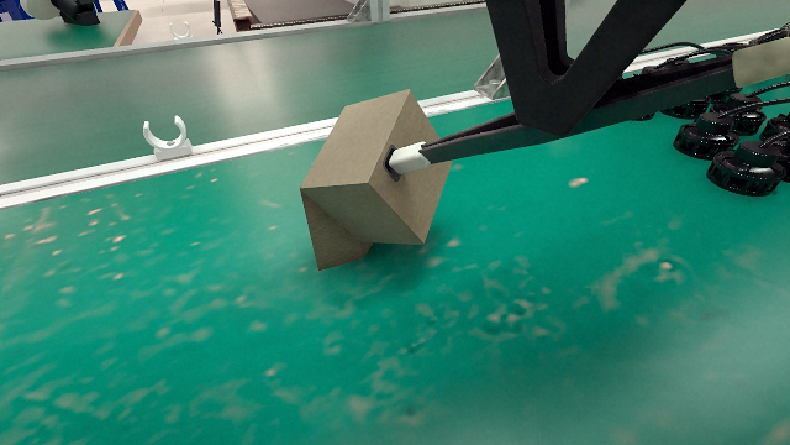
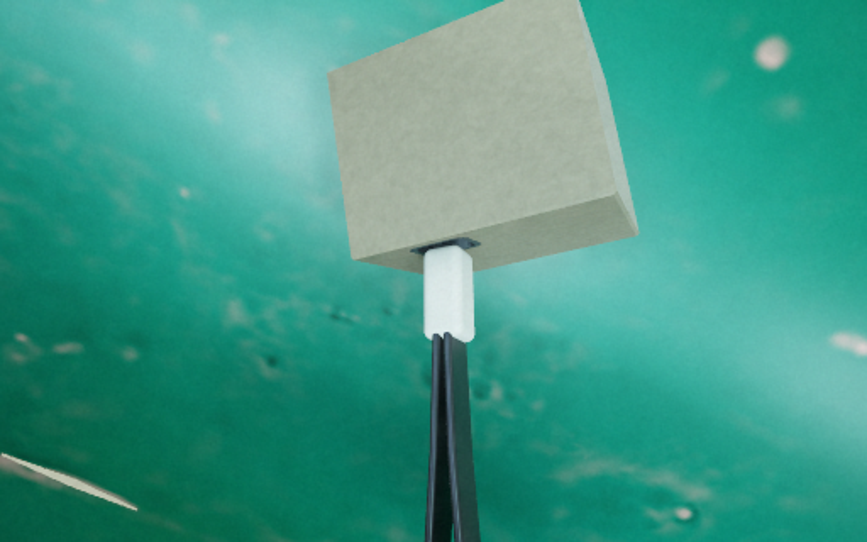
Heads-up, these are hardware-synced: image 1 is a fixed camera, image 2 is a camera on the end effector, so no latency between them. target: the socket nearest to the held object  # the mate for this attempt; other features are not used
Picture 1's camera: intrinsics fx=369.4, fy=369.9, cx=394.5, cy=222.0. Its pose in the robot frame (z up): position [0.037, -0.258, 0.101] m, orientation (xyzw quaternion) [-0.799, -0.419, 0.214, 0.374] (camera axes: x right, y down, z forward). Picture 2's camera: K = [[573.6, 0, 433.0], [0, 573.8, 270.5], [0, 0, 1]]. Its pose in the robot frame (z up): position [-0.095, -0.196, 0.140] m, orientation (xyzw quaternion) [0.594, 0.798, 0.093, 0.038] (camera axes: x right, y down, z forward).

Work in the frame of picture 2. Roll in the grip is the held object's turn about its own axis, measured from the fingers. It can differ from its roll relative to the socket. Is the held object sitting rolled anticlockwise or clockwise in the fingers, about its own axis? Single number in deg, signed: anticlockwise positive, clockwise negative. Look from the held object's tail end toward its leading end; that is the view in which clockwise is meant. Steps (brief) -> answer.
Across its leading end, its midline runs from (430, 254) to (466, 248)
Square in the fingers, that would run from (428, 251) to (468, 251)
So it's rolled about 25° anticlockwise
Final answer: 25
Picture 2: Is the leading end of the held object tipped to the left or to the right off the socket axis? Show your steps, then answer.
Leading end at (448, 251)
50 mm back along its center line: (452, 510)
If it were straight, that would be at (488, 500)
The difference has a component of 36.1 px to the left
At about 5.33 px/mm, that's 36.1 / 5.33 = 6.8 mm
Its tail end leans asin(6.8 / 50) = 8° that way, so its leading end points to the right
Final answer: Right
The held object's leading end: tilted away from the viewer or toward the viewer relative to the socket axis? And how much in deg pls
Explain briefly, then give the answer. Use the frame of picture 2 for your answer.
If it were straight, the held object would be seen about 79° from end-on
It's seen about 69° from end-on
Its tail end leans 79 - 69 = 10° toward the viewer, so its leading end points away from the viewer
Final answer: Away, 10°
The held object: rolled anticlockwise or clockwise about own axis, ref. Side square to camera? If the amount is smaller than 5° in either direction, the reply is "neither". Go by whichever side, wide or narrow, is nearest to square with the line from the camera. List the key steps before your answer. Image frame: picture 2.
Across its leading end, its midline runs from (430, 254) to (466, 248)
Square to the camera, that would run from (428, 251) to (468, 251)
So it's rolled about 24° anticlockwise
Final answer: Anticlockwise
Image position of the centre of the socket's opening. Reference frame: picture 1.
(394, 163)
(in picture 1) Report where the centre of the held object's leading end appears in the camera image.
(396, 162)
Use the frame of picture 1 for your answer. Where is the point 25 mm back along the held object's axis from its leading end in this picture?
(439, 151)
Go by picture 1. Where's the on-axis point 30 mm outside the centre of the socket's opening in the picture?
(456, 156)
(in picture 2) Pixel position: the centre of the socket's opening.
(446, 247)
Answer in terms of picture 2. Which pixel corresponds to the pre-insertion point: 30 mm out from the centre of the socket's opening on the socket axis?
(469, 392)
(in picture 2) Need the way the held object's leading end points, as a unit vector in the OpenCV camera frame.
[-0.01, -0.95, 0.33]
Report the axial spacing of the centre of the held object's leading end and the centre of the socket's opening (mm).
0.9 mm
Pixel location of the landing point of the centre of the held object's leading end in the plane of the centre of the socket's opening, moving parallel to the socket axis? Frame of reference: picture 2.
(447, 247)
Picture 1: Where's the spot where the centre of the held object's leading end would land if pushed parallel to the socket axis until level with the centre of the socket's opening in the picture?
(394, 163)
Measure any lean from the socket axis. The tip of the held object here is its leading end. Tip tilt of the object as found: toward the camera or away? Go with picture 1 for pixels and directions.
As found, the tip is tilted 11° away from the camera.
